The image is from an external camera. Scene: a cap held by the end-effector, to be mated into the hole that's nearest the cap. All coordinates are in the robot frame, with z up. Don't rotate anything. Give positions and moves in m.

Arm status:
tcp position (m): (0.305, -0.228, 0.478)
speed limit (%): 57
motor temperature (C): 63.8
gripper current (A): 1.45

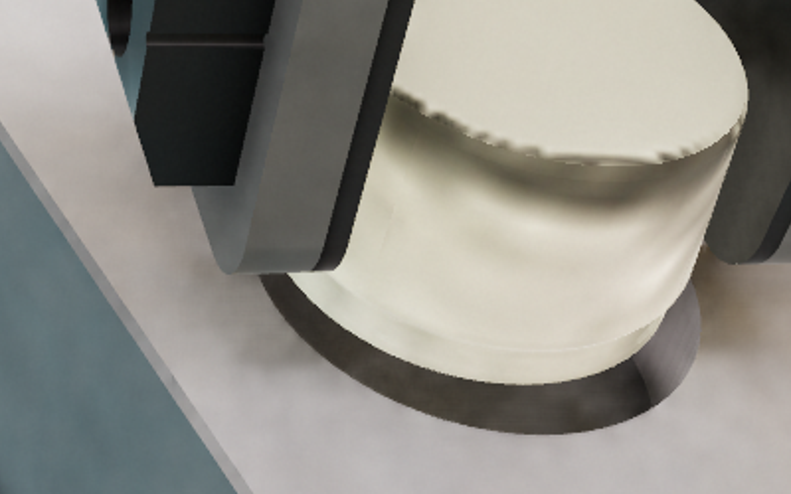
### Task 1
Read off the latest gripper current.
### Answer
1.45 A
